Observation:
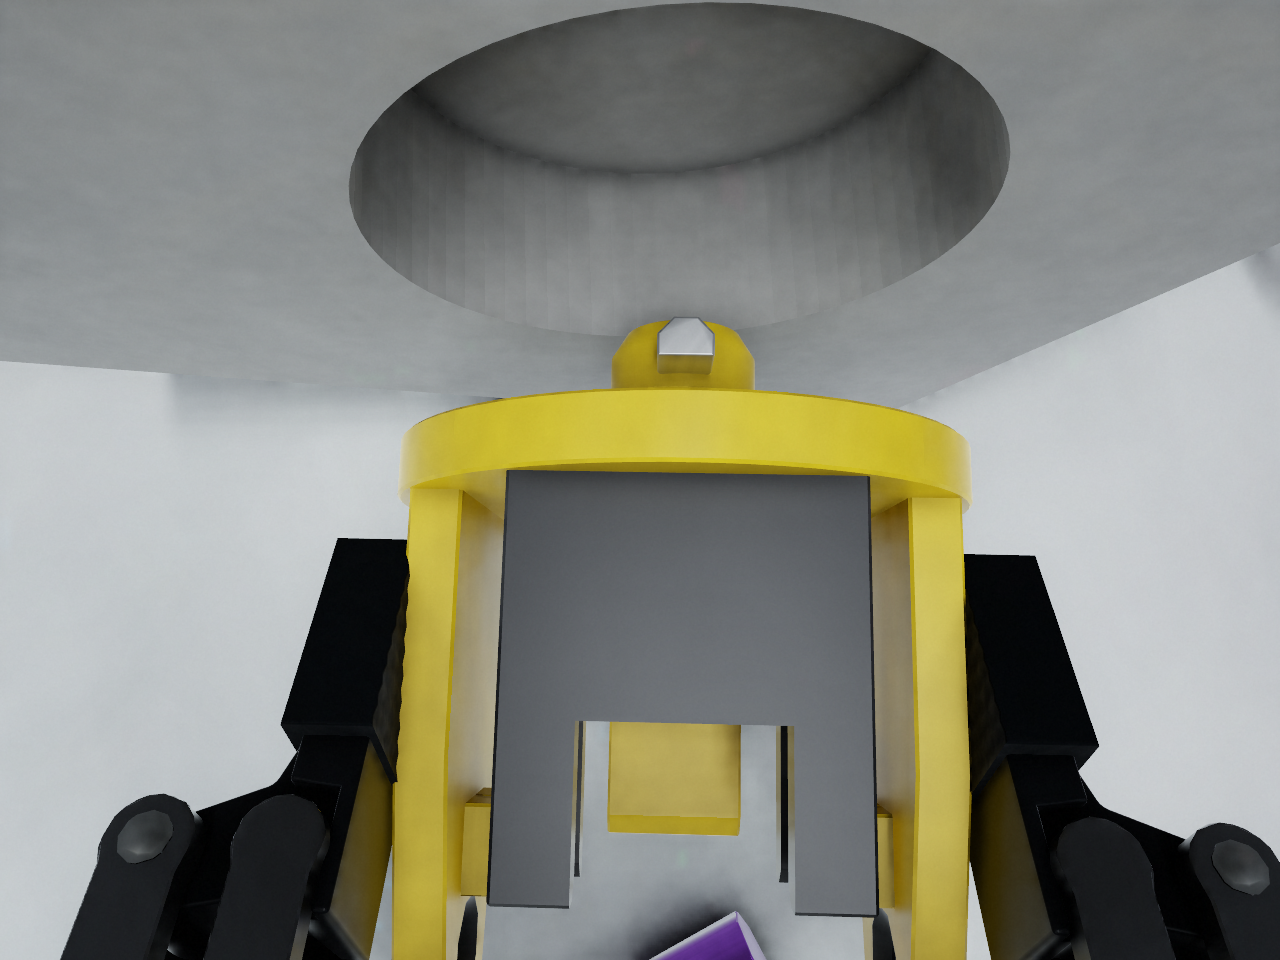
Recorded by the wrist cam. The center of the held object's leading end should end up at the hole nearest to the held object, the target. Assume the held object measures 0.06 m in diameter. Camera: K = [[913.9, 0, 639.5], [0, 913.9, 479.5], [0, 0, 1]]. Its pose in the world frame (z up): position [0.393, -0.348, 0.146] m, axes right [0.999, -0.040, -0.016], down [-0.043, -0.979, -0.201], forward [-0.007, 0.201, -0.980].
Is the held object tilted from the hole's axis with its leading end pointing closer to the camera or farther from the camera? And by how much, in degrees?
closer, 1.7 deg

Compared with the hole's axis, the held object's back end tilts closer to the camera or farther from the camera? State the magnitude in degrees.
farther, 1.7 deg

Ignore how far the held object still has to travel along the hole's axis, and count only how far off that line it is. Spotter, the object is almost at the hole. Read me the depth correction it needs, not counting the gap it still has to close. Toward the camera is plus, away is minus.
+14.2 mm

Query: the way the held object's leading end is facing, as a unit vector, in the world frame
[0.06, 1.00, 0.03]

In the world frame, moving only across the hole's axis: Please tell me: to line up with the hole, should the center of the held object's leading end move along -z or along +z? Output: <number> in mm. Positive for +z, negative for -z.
14.2

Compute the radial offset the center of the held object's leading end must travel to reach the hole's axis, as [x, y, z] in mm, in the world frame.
[-0.8, 0.0, 14.2]

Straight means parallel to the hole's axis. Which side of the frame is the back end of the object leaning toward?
Left

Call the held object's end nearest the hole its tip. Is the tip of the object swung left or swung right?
It's swung right.

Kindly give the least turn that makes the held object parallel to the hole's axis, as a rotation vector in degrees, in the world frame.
[-2, 0, 4]
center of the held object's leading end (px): (683, 337)
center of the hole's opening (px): (675, 225)
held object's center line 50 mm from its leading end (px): (676, 800)
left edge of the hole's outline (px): (369, 245)
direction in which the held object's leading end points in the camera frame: [0.02, -0.99, 0.17]
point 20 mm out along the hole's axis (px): (686, 420)
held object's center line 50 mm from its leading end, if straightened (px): (707, 802)
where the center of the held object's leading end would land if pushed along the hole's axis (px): (680, 283)
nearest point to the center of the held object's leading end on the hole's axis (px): (679, 286)
